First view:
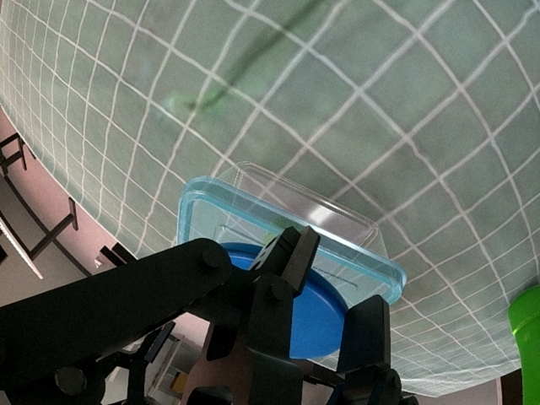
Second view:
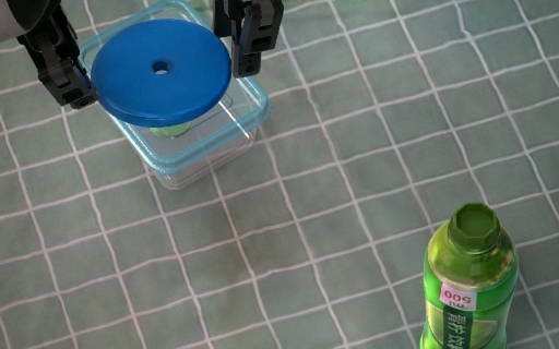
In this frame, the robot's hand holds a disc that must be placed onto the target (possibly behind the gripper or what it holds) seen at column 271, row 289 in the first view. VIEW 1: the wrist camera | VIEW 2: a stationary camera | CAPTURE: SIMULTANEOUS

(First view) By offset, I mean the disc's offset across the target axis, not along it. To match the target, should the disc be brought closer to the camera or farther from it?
Closer
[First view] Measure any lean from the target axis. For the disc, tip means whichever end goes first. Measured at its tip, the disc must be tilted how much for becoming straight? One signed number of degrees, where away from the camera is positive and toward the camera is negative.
-4°
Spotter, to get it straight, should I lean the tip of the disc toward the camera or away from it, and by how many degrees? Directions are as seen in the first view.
Toward the camera, 4°
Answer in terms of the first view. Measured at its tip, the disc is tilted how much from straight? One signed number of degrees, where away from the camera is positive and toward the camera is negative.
+4°
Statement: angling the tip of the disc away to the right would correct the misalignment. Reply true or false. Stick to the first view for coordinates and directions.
false
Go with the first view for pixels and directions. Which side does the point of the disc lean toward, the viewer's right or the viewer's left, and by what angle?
The viewer's right, 6°
